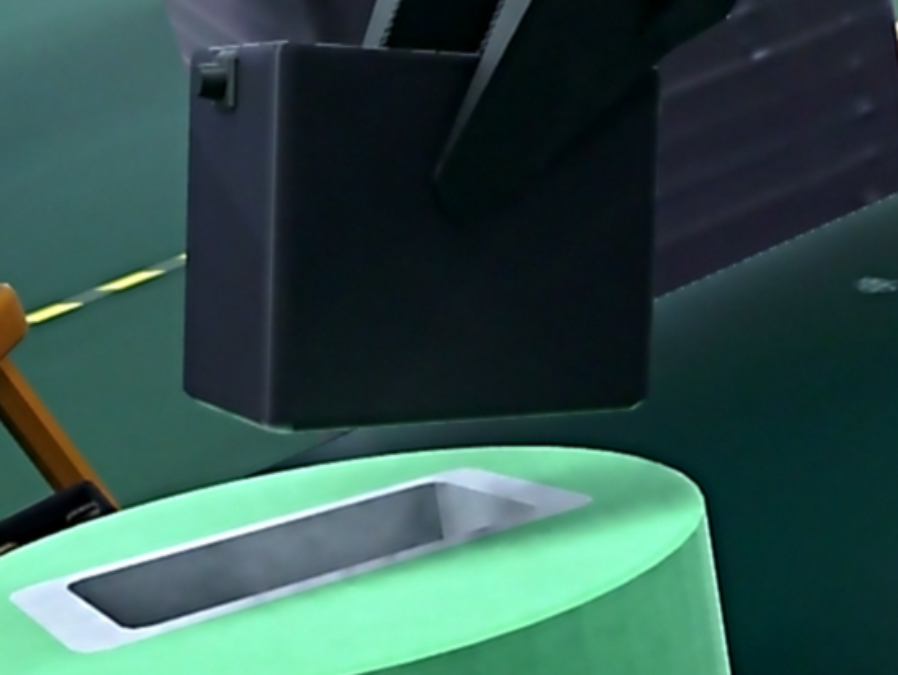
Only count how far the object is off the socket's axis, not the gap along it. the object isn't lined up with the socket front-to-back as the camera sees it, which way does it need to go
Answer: back, away from the camera
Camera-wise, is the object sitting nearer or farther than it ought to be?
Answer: nearer
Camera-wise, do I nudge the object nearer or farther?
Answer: farther
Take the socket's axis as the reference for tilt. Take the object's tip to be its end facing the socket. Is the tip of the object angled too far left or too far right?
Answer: Too far left
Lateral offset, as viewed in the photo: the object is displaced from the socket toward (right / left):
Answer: Right
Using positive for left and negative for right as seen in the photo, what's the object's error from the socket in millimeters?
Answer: -16.1 mm
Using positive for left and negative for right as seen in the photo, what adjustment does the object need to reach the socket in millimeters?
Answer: +16.1 mm
